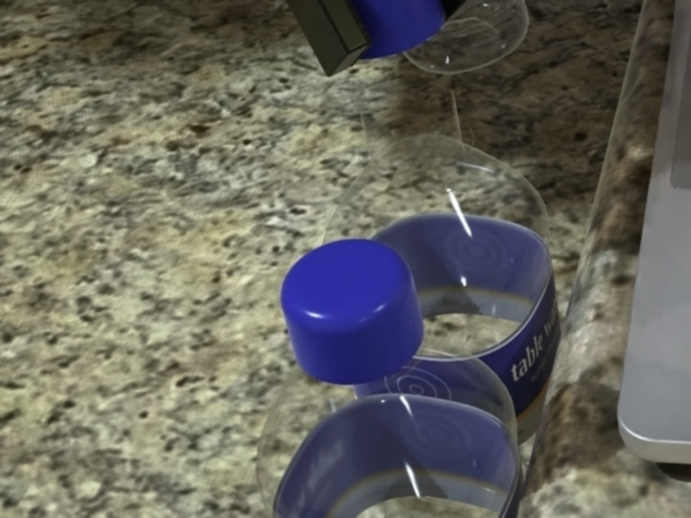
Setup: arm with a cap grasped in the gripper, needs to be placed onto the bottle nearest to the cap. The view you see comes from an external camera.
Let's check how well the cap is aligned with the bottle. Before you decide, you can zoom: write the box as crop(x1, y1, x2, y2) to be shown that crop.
crop(260, 0, 490, 230)
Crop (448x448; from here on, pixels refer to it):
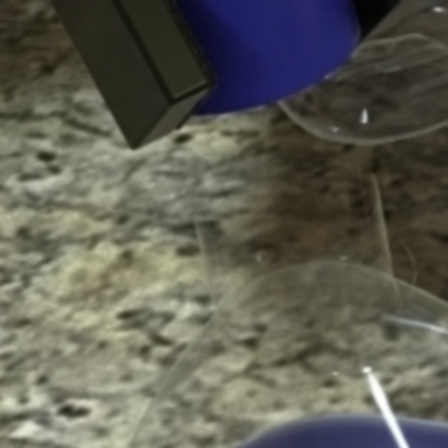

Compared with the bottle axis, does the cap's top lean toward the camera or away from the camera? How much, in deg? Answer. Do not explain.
away, 7.3°

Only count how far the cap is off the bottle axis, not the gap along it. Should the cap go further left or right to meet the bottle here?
right

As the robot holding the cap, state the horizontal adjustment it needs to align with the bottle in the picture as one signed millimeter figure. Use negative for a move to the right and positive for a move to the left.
-1.6 mm

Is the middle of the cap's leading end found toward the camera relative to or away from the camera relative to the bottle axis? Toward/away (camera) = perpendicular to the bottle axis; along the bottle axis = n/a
away

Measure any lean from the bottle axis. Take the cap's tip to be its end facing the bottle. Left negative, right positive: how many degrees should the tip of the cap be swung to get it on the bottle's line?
-3.0°

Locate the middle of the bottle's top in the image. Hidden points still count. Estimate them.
(286, 202)

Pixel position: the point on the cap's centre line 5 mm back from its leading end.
(236, 25)

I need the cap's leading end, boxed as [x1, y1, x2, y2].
[131, 3, 360, 117]

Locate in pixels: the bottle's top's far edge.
(275, 150)

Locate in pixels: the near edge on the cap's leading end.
(254, 110)

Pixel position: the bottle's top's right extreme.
(378, 183)

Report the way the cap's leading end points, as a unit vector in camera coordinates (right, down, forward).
[0.24, 0.81, 0.54]

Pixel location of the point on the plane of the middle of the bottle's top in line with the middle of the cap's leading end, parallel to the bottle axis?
(271, 189)

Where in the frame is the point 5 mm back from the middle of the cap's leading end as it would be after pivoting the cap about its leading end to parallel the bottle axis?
(239, 27)
